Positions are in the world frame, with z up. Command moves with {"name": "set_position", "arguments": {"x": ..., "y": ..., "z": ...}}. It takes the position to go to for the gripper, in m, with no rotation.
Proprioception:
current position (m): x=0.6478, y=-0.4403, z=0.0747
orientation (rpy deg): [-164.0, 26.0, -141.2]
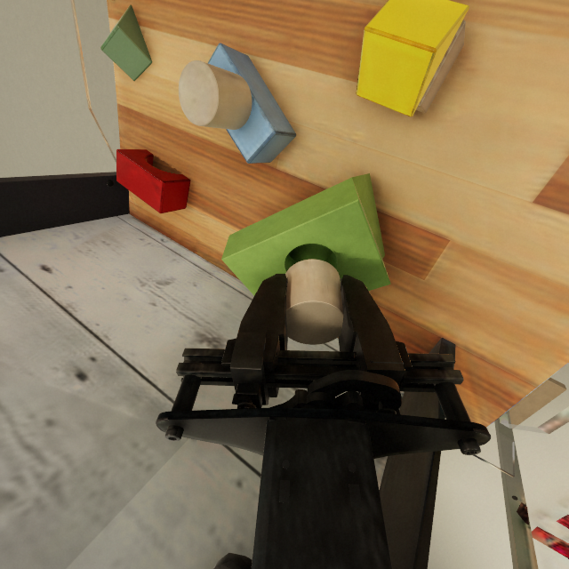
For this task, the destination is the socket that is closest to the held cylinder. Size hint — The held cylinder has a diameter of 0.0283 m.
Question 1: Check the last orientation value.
[-164.0, 26.0, -141.2]
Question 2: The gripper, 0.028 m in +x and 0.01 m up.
{"name": "set_position", "arguments": {"x": 0.6758, "y": -0.4403, "z": 0.0847}}
